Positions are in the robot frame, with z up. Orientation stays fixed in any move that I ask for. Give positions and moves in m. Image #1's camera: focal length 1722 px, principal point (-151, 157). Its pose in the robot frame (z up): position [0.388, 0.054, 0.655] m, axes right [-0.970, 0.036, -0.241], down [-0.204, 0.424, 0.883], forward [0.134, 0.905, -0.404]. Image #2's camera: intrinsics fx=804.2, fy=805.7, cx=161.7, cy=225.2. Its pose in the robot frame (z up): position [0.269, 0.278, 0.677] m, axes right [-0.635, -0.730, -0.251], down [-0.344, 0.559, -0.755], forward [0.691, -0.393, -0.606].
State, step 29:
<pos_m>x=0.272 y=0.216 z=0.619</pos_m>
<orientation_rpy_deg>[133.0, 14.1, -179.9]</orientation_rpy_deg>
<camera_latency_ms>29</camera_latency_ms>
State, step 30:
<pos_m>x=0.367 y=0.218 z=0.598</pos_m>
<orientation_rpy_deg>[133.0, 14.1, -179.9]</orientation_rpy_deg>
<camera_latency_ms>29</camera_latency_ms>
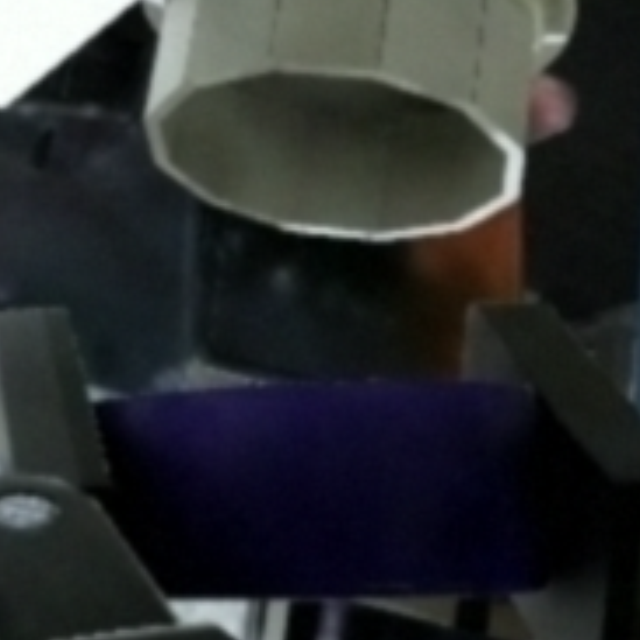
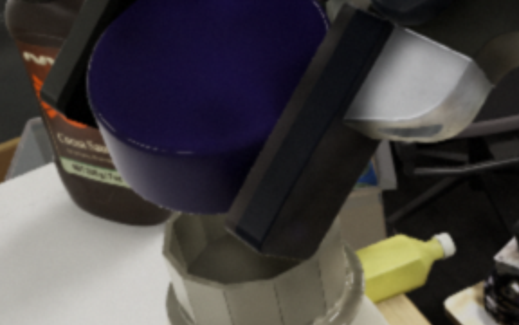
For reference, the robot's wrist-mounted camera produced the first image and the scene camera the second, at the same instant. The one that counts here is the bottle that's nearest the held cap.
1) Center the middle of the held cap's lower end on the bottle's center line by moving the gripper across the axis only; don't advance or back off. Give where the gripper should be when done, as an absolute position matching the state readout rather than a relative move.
x=0.367 y=0.218 z=0.598
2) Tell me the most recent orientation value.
[133.0, 14.1, -179.9]
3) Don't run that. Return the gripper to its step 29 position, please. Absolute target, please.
x=0.272 y=0.216 z=0.619
